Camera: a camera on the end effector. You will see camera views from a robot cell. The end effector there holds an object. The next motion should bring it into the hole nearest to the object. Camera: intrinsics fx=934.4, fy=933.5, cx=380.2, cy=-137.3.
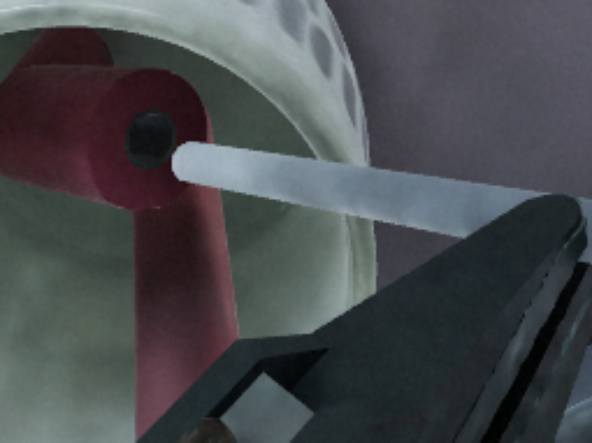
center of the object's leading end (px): (186, 161)
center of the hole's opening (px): (150, 138)
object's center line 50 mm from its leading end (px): (392, 197)
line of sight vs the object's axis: 32.6 degrees
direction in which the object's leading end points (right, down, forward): [-0.68, 0.13, 0.72]
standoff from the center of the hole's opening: 8.3 mm
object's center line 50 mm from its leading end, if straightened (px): (398, 195)
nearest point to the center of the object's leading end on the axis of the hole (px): (177, 142)
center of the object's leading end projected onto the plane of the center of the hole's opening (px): (160, 156)

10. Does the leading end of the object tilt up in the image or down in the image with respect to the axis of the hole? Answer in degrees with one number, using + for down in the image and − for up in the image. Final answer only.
-0.3

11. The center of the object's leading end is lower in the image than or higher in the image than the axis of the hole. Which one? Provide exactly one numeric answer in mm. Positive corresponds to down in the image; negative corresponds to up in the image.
2.7

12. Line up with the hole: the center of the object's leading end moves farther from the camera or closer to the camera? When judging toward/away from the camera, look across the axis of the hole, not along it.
closer

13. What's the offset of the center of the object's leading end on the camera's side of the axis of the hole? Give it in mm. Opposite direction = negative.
-2.6

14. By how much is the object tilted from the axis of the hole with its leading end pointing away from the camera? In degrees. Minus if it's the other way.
1.2
